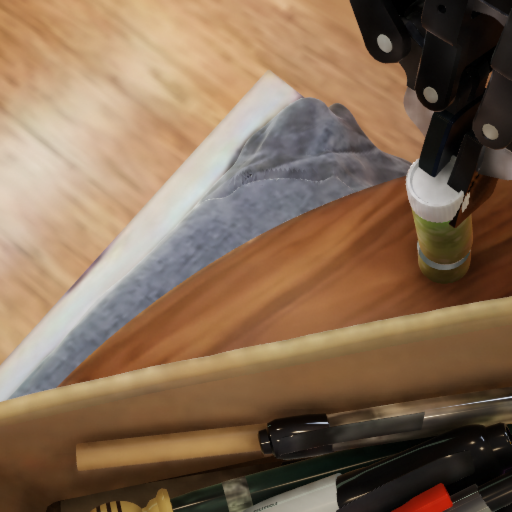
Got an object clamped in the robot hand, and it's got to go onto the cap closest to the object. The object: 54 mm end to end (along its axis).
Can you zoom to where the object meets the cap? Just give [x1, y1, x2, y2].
[322, 120, 512, 310]
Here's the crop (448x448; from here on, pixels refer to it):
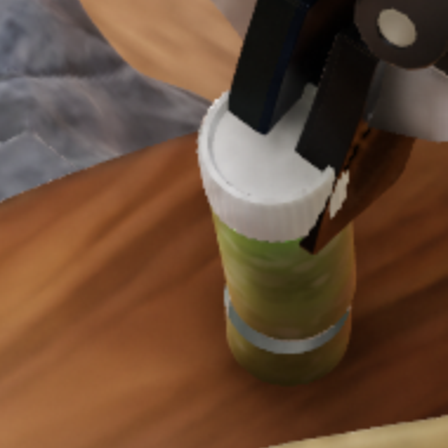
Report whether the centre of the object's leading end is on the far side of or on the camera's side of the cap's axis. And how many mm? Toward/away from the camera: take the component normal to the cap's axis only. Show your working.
Lower end at (293, 292), cap at (288, 309)
Gap along the axis ≈ 3.3 mm
Pushed straight on, it lands at (293, 301)
Its miss has a component of 8.5 px away from the camera
Scale that way ≈ 6.26 px/mm
Offset = 8.5 / 6.26 = 1.4 mm
=> 1.4 mm to the far side
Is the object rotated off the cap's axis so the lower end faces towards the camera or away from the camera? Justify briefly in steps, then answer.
If it were straight, the object would be seen about 24° from end-on
It's seen about 21° from end-on
Its upper end leans 24 - 21 = 3° towards the camera, so its lower end points away from the camera
=> away
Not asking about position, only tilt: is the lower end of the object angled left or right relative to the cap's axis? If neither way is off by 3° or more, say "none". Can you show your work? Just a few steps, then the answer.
Lower end at (293, 292)
50 mm back along its center line: (278, 152)
If it were straight, that would be at (293, 132)
The difference has a component of 15.2 px left
At about 8.02 px/mm, that's 15.2 / 8.02 = 1.9 mm
Its upper end leans asin(1.9 / 50) = 2° that way, so its lower end points right
=> none
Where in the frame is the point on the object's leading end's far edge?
(293, 240)
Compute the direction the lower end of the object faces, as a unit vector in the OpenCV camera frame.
[0.20, 0.34, 0.92]
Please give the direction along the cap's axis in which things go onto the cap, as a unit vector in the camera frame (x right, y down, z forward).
[0.16, 0.39, 0.90]
